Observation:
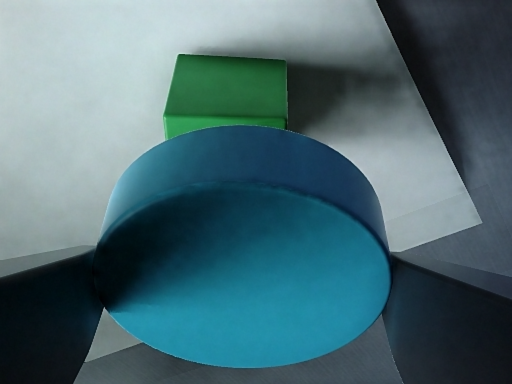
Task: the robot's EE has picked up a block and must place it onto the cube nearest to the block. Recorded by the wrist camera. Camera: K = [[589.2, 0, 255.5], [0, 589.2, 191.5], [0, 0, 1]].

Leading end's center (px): [245, 231]
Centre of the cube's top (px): [225, 165]
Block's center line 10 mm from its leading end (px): [243, 272]
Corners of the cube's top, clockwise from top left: [160, 114], [289, 118], [282, 209], [170, 206]
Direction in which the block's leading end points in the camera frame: [0.02, -0.69, 0.72]
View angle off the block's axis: 47 deg
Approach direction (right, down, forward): [0.03, -0.68, 0.73]
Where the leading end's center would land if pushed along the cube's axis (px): [249, 147]
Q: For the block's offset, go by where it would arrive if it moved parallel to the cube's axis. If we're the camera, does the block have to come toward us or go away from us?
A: away from us
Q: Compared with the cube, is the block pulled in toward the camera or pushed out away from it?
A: Pulled in
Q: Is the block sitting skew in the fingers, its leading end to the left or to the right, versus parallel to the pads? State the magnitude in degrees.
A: 0 deg
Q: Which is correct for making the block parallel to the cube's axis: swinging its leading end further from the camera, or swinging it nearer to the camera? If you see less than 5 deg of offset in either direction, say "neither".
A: neither
